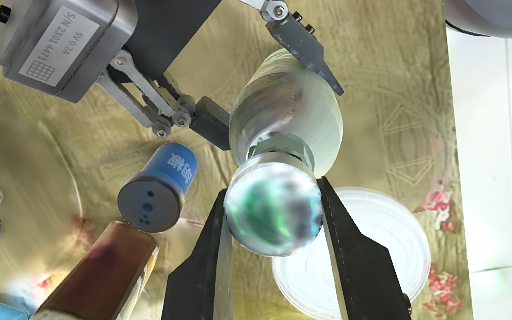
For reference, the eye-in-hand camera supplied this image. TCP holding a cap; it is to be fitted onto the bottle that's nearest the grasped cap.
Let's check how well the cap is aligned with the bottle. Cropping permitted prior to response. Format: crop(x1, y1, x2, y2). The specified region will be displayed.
crop(230, 140, 370, 280)
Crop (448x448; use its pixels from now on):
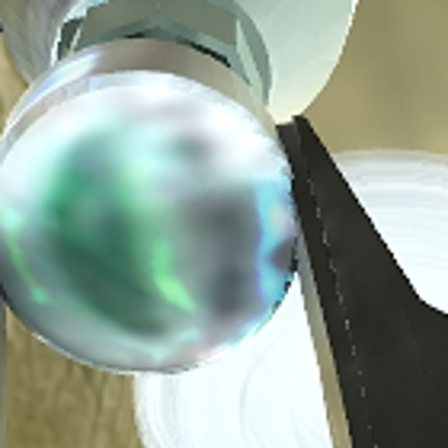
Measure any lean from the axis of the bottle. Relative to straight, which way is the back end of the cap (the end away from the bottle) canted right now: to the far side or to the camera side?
Camera side
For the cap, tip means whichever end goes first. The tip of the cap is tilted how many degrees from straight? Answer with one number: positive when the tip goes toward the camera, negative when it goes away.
-8.3°
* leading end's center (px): [141, 179]
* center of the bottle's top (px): [154, 116]
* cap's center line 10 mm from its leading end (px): [141, 216]
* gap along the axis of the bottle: 16 mm
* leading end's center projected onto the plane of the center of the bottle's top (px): [149, 112]
